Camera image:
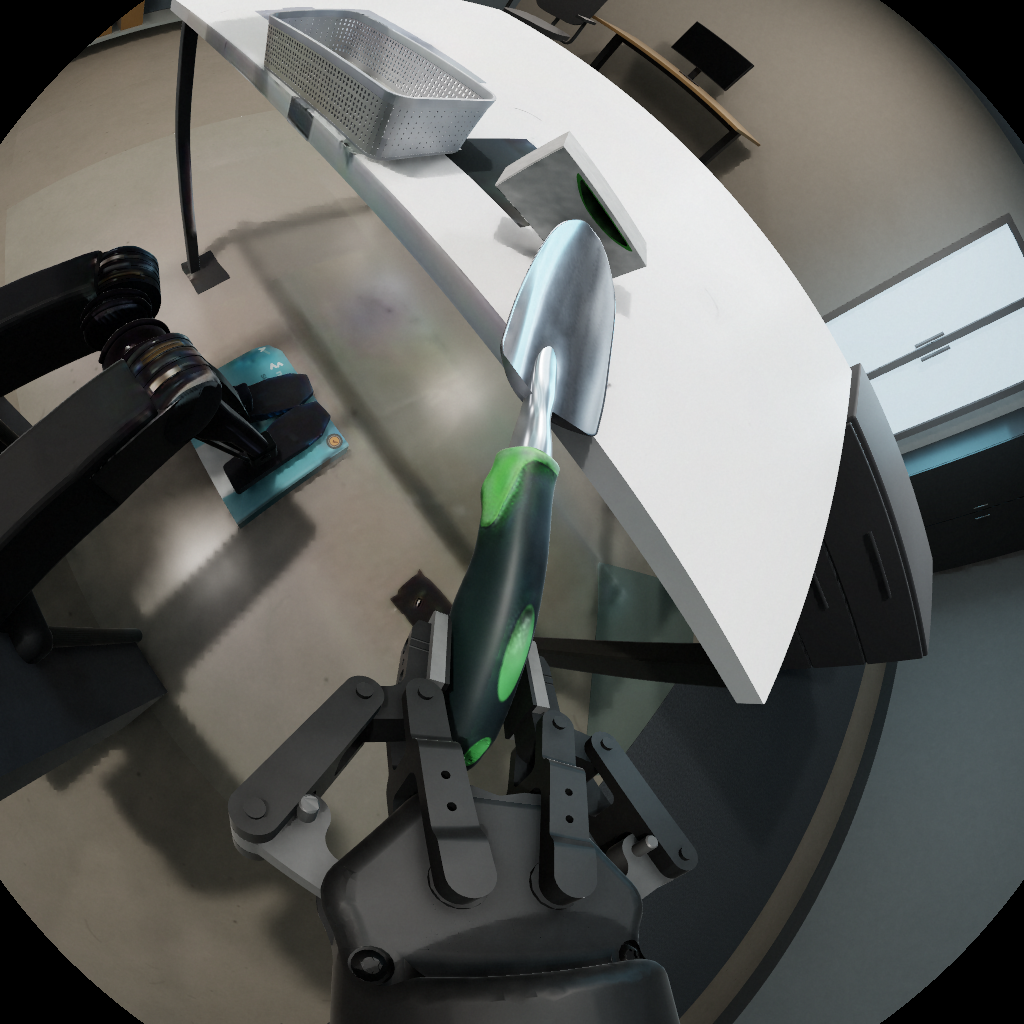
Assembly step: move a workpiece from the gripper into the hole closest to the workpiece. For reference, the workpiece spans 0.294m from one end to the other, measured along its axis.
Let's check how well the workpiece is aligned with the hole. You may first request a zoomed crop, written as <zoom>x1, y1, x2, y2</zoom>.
<zoom>340, 140, 730, 530</zoom>
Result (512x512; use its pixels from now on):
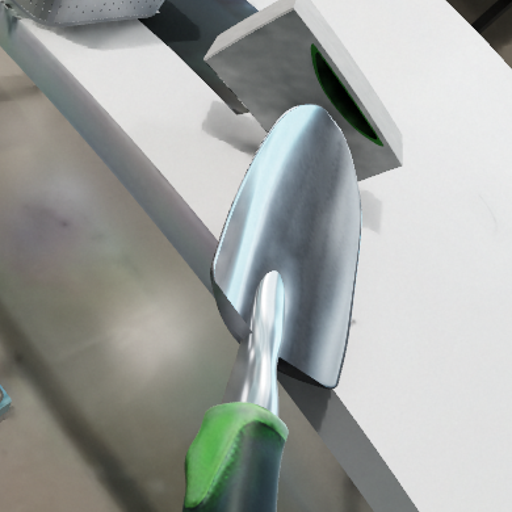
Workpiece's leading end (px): [332, 118]

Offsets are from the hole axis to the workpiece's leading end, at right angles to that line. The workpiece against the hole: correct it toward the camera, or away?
toward the camera

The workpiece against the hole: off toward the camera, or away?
away
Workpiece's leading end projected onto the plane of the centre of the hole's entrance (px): [334, 107]
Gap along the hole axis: 12 mm
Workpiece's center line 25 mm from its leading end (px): [322, 150]
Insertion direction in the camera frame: [0.20, -0.91, 0.37]

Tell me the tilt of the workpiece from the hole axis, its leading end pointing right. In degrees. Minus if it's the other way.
4.7

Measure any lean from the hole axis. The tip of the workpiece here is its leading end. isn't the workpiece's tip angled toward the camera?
yes
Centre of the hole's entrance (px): [341, 100]
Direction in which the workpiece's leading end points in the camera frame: [0.28, -0.93, 0.24]
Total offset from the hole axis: 6 mm
